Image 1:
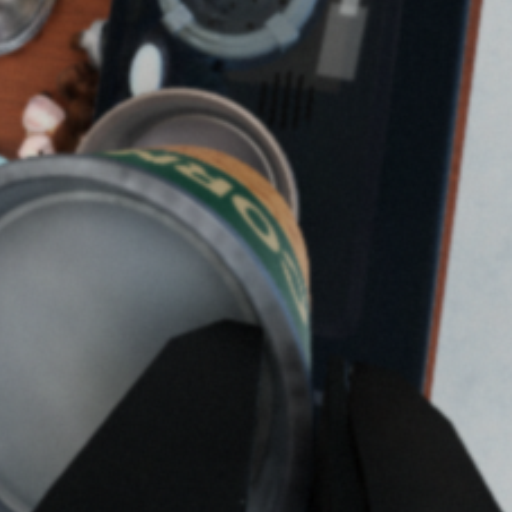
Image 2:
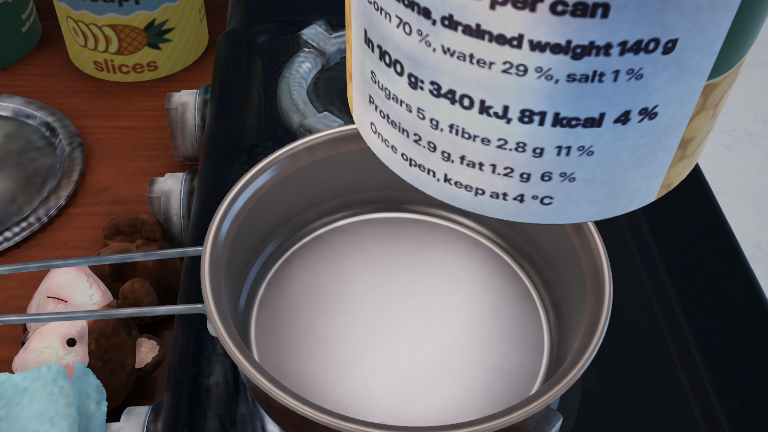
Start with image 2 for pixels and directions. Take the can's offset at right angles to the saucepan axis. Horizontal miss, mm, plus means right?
19 mm
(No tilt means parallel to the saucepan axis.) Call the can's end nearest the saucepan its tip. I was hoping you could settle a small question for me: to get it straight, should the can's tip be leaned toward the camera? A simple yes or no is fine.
Yes
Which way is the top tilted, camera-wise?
Toward the camera.
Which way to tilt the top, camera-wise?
Away from the camera.
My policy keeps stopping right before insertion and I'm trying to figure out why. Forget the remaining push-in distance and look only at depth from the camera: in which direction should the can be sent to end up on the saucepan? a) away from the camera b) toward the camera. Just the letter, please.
a
